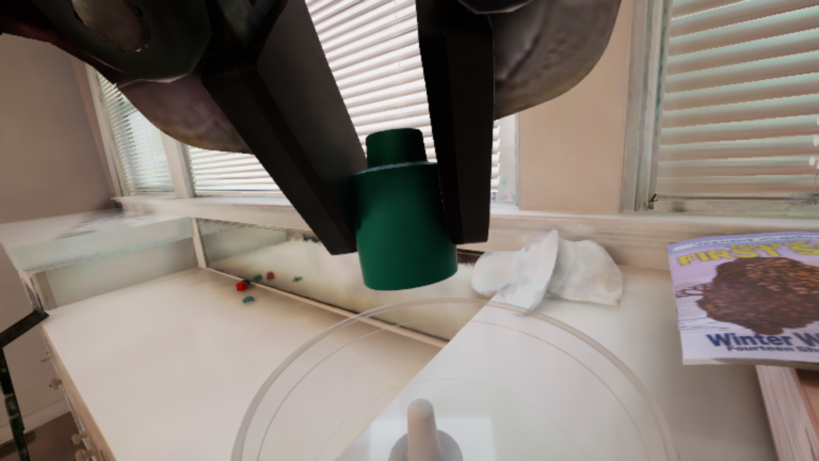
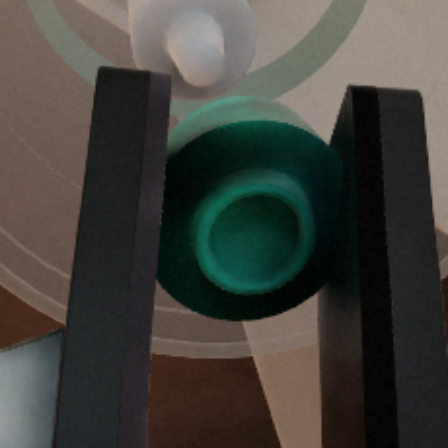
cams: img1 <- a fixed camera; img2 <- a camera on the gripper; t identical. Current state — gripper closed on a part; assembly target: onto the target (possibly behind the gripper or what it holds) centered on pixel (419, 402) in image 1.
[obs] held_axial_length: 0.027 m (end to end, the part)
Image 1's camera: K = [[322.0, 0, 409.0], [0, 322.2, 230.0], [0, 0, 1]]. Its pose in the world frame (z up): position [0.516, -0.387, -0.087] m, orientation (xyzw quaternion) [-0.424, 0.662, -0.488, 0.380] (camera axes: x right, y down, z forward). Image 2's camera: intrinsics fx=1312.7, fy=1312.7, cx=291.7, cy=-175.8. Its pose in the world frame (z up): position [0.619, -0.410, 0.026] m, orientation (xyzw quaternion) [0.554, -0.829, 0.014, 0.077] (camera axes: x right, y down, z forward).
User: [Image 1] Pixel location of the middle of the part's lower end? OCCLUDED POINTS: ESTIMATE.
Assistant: (411, 277)

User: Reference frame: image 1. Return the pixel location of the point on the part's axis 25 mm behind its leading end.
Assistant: (395, 145)

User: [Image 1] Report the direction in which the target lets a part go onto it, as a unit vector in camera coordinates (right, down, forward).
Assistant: [0.09, 0.97, 0.23]

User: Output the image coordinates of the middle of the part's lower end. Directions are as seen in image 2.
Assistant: (236, 174)

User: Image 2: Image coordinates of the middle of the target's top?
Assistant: (202, 66)

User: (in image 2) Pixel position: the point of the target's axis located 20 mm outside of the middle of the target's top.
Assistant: (216, 109)

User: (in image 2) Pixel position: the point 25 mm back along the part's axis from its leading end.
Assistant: (254, 233)

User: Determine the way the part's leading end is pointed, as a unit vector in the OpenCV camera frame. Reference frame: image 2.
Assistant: [-0.11, 0.06, 0.99]

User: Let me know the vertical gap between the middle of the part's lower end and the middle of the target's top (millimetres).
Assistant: 32.0 mm

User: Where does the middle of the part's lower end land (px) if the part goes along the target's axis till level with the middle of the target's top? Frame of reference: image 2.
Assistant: (211, 95)

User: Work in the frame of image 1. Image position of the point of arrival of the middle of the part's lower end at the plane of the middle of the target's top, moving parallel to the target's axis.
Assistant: (424, 415)

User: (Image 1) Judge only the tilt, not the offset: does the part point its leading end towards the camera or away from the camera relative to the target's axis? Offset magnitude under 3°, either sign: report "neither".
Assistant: towards

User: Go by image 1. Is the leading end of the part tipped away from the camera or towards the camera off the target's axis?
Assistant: towards

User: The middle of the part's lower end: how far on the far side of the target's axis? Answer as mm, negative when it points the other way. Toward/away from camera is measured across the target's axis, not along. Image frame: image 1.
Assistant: -3.9

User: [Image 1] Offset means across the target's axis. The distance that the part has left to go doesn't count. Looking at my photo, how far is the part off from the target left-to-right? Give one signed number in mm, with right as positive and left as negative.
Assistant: +0.9 mm

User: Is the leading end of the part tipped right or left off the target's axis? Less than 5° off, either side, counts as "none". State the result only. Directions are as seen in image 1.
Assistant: none

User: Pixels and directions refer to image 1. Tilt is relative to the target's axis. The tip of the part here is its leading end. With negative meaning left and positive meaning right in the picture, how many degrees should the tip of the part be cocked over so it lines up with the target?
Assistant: -2°
